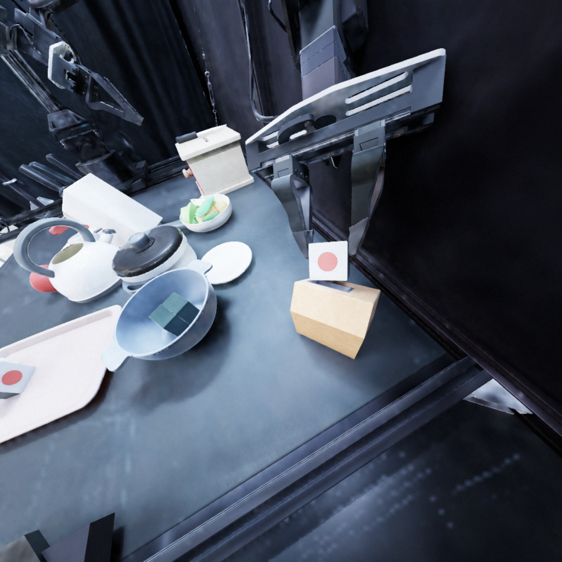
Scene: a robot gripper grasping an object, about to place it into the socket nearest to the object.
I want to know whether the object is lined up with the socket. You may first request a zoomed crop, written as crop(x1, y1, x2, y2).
crop(290, 210, 390, 310)
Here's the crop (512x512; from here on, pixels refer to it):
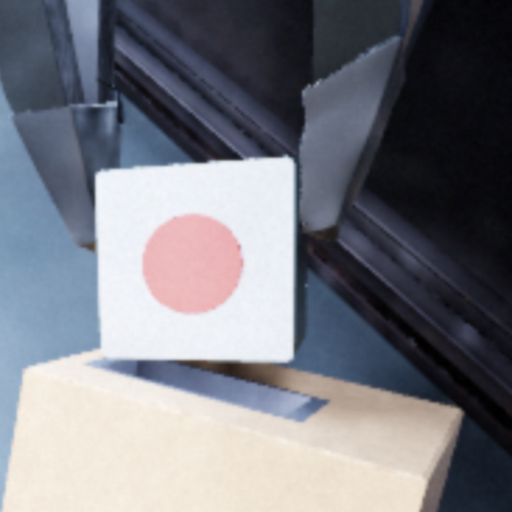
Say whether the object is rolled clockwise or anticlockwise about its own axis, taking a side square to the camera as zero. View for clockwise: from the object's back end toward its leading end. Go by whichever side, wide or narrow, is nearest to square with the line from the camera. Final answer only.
Clockwise
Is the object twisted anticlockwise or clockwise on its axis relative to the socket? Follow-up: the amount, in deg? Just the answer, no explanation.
Anticlockwise, 7°
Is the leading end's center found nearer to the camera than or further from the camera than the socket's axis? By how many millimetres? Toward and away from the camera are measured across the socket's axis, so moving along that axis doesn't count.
Can't tell exactly from this view: somewhere between 6.0 mm nearer and 6.0 mm further. A closer look or another angle would help.
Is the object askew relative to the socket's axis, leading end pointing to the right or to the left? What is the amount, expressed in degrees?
Right, 12°
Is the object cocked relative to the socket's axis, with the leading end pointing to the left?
No
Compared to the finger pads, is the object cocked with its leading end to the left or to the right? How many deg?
Left, 1°
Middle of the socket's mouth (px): (205, 382)
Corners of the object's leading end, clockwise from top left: (101, 358), (129, 339), (306, 341), (293, 362)
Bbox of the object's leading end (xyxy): [101, 339, 306, 362]
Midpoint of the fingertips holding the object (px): (204, 249)
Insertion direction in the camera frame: [-0.14, 0.96, 0.23]
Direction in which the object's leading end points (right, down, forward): [0.07, 0.98, 0.19]
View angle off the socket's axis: 78°
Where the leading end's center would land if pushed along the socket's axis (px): (197, 380)
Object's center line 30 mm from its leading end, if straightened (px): (235, 195)
